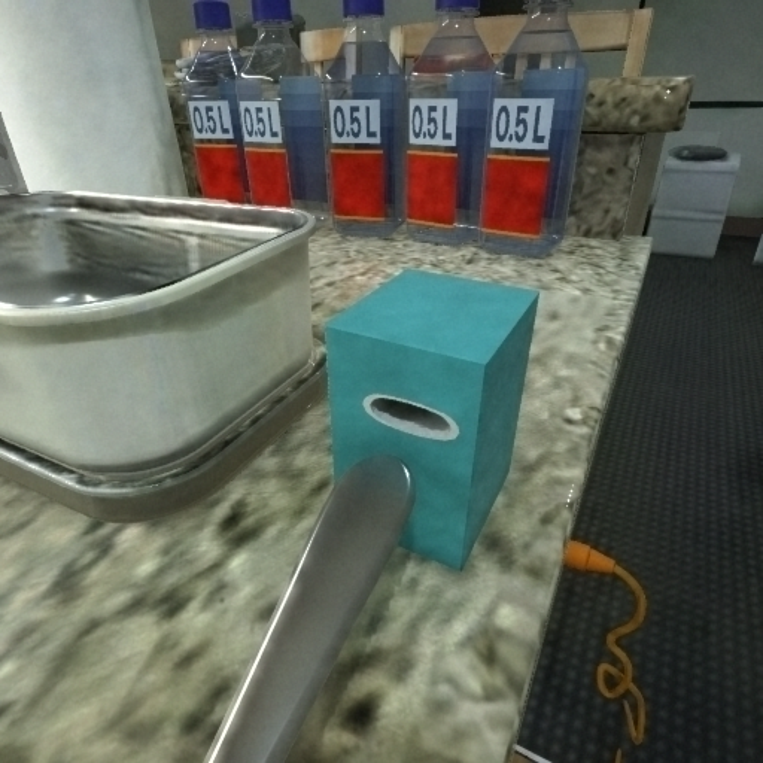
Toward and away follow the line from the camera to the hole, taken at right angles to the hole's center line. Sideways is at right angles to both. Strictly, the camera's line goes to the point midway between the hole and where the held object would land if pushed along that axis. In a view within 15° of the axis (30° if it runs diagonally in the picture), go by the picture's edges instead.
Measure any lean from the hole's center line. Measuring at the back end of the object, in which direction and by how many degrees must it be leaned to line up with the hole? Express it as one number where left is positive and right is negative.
+10°
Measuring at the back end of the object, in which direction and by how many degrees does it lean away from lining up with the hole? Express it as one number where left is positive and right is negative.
-10°
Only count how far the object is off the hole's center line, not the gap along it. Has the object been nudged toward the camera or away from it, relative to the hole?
Away from it
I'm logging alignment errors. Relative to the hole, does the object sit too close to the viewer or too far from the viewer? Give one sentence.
It sits too far from the viewer.
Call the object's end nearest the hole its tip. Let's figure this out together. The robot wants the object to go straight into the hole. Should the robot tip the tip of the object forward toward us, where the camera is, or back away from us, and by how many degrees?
Back away from us, 6 degrees.
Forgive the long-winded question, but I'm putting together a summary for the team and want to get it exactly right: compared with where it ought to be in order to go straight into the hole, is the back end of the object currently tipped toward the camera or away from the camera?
Away
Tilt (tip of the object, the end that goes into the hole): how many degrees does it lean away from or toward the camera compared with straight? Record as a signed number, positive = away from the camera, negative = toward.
-6°
